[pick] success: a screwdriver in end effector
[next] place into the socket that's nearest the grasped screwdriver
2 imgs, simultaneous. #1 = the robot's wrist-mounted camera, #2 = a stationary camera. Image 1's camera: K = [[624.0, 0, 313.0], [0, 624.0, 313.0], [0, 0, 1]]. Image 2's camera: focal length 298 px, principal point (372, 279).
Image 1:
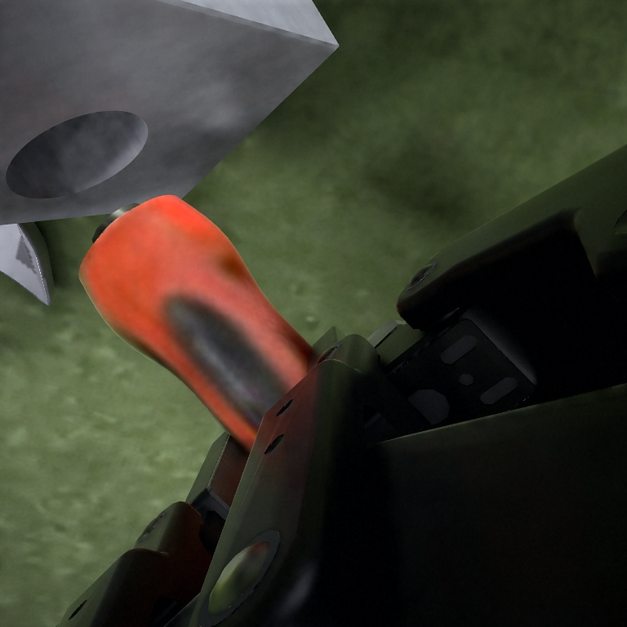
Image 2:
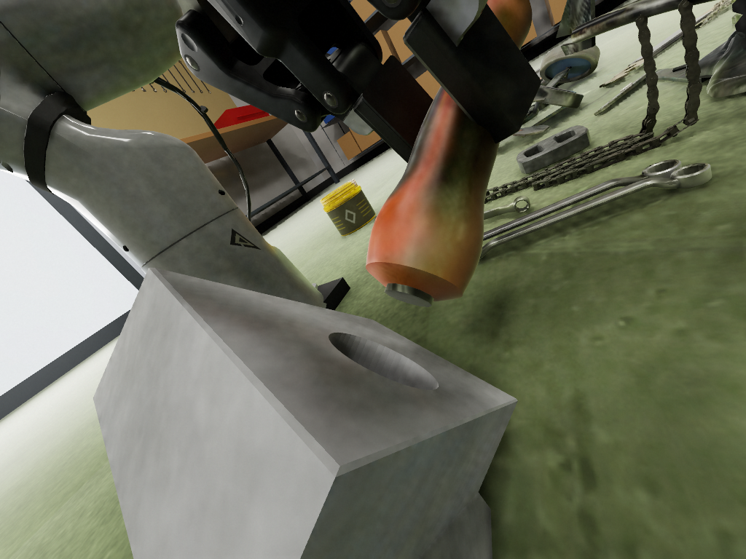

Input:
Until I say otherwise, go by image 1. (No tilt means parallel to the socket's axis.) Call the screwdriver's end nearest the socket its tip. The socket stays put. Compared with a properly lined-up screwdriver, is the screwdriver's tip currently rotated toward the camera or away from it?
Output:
The tip is rotated 3° away from the camera.
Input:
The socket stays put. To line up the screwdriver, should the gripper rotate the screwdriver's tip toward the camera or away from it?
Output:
Rotate the tip 3° toward the camera.
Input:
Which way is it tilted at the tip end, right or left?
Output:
left
